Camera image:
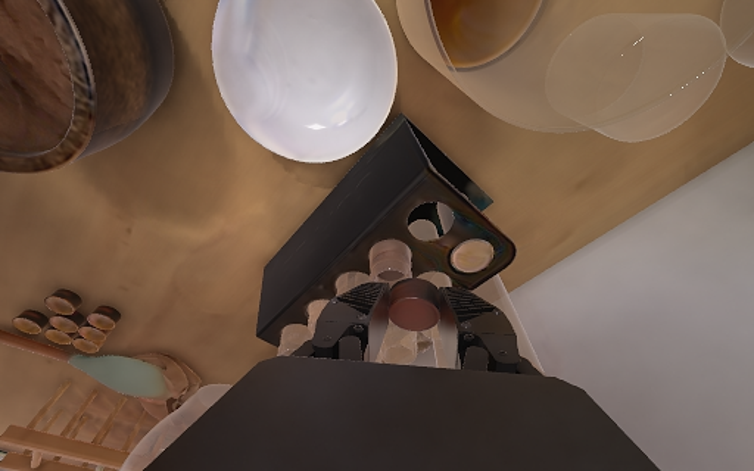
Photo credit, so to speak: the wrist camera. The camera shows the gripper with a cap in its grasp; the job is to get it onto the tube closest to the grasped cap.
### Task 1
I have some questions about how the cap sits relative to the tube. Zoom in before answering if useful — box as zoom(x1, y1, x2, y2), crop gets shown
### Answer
zoom(320, 200, 470, 350)
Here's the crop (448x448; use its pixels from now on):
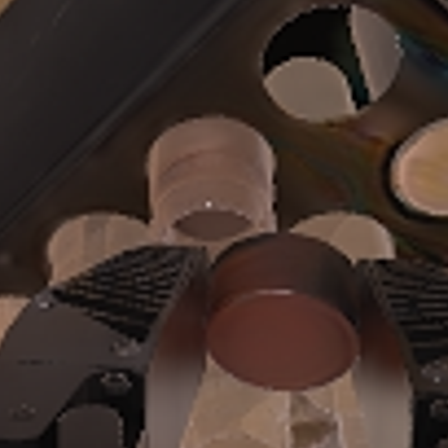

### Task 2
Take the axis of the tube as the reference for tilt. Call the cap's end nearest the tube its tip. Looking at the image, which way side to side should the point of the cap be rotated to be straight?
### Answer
Left

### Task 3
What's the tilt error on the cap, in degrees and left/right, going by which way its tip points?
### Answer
8° right

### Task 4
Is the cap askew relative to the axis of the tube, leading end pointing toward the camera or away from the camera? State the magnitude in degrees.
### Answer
toward, 2 deg

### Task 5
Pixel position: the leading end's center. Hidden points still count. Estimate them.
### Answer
[284, 285]

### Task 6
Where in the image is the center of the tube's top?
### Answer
[213, 248]

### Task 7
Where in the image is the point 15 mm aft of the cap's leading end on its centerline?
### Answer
[280, 345]

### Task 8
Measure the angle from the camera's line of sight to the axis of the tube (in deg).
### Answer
43 deg

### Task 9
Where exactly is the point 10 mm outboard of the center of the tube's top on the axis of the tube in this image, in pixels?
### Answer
[215, 281]

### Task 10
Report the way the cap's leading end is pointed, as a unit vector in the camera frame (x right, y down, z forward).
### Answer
[0.14, -0.60, 0.79]

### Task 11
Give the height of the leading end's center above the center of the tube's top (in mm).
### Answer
15.1 mm

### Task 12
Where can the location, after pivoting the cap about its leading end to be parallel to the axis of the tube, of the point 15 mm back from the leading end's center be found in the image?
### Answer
[291, 343]

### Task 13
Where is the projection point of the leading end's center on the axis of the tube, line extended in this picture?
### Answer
[215, 299]

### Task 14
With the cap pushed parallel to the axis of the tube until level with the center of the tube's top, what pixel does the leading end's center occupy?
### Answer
[278, 234]

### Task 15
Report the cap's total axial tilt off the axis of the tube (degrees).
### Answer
8 deg
